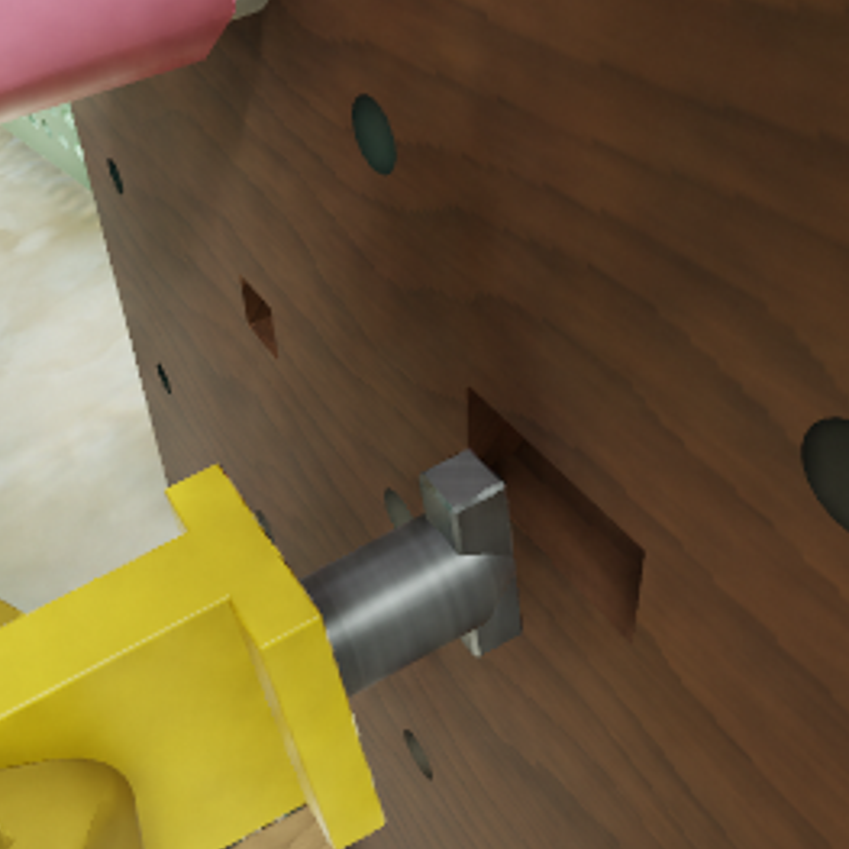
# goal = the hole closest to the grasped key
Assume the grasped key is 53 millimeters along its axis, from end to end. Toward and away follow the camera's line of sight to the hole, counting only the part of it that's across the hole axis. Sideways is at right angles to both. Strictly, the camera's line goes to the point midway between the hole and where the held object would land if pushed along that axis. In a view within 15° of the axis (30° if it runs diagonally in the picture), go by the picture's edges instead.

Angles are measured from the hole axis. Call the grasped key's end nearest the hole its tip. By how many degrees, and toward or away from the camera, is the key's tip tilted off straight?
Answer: 4 degrees, toward the camera.

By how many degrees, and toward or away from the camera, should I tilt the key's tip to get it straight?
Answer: 4 degrees, away from the camera.

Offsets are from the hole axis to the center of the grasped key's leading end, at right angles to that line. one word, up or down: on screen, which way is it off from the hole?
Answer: down

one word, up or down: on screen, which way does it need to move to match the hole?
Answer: up

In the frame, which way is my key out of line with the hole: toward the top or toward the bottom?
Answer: bottom

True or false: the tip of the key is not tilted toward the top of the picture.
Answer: False
